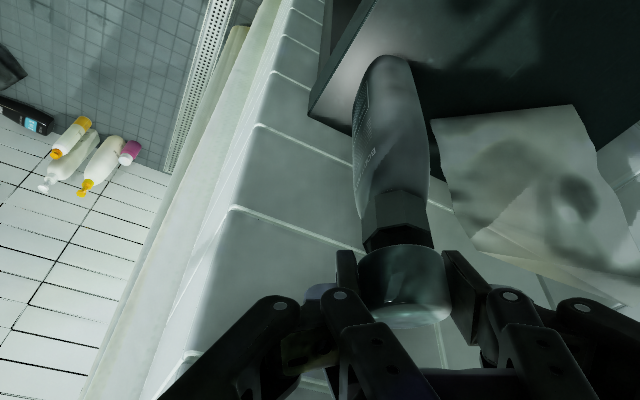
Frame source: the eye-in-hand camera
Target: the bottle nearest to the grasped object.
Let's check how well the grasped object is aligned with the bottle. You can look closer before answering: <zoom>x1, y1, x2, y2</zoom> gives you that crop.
<zoom>330, 200, 500, 370</zoom>
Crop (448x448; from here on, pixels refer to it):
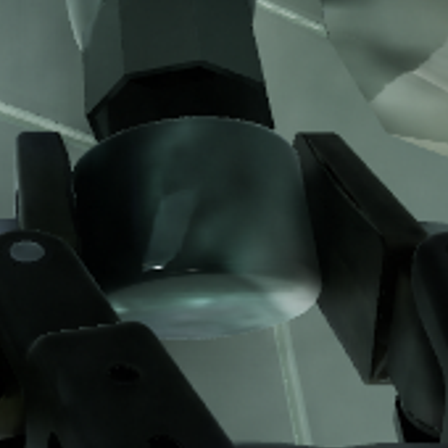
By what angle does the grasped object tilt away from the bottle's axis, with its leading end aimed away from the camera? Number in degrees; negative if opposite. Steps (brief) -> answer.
Leading end at (181, 163)
20 mm back along its center line: (197, 287)
If it were straight, that would be at (196, 275)
The difference has a component of 14.3 px farther from the camera
At about 3.43 px/mm, that's 14.3 / 3.43 = 4.2 mm
Its tail end leans asin(4.2 / 20) = 12° that way, so its leading end points closer to the camera
Answer: -12
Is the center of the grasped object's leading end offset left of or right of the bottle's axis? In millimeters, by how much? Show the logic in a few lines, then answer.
Leading end at (181, 163), bottle at (181, 123)
Gap along the axis ≈ 8.0 mm
Pushed straight on, it lands at (175, 123)
Its miss has a component of 6.1 px left
Scale that way ≈ 6.12 px/mm
Offset = 6.1 / 6.12 = 1.0 mm
Answer: Left, 1.0 mm
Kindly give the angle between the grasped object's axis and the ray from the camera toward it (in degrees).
67°
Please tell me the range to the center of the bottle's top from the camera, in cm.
16.6 cm
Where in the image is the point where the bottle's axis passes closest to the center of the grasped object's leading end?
(187, 162)
